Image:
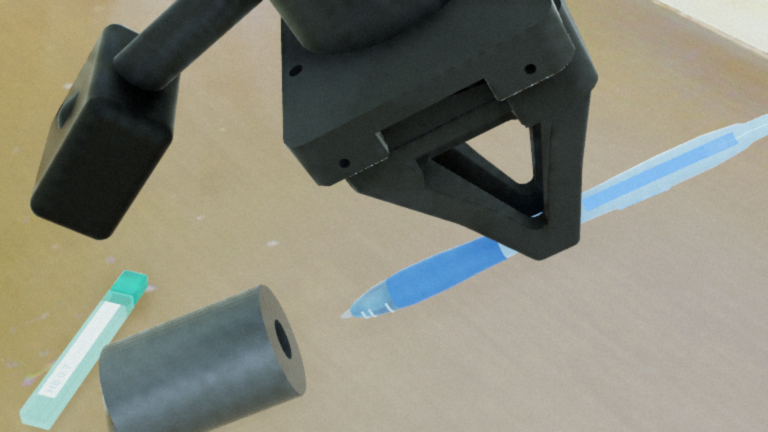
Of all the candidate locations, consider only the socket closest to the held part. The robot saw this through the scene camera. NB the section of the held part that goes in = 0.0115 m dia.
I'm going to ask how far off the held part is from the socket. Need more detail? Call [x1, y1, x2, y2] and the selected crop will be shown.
[260, 202, 490, 432]
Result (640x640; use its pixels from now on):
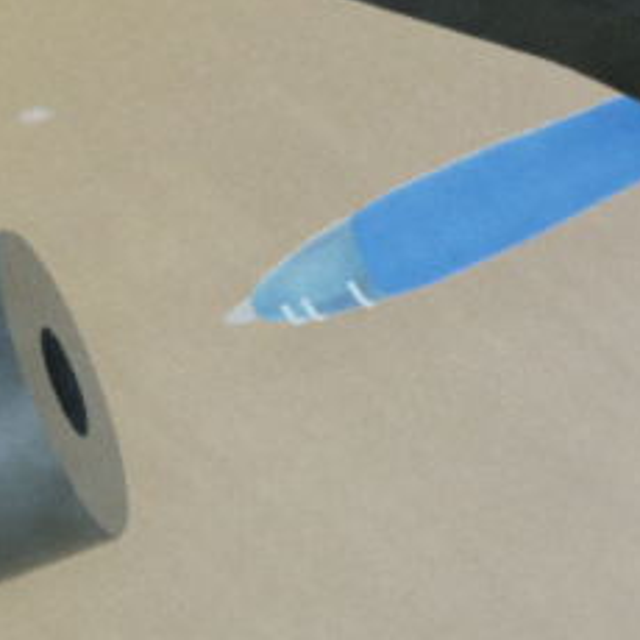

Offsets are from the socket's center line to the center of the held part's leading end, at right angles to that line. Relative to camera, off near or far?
Far

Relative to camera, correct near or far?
Near

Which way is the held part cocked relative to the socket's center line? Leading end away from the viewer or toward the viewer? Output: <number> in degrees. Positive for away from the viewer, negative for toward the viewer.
10

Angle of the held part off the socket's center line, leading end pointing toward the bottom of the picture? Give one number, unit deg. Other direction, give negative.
3

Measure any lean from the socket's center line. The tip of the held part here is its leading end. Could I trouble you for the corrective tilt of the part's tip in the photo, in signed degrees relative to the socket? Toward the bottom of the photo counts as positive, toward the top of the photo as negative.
-3°

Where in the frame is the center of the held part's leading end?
[226, 320]

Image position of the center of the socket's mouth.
[64, 381]

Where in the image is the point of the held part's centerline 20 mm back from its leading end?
[381, 250]

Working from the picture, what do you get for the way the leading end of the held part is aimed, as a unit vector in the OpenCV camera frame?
[-0.87, 0.42, 0.25]

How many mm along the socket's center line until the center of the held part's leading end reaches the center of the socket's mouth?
18.6 mm

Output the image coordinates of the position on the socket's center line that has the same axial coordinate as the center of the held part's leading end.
[217, 322]
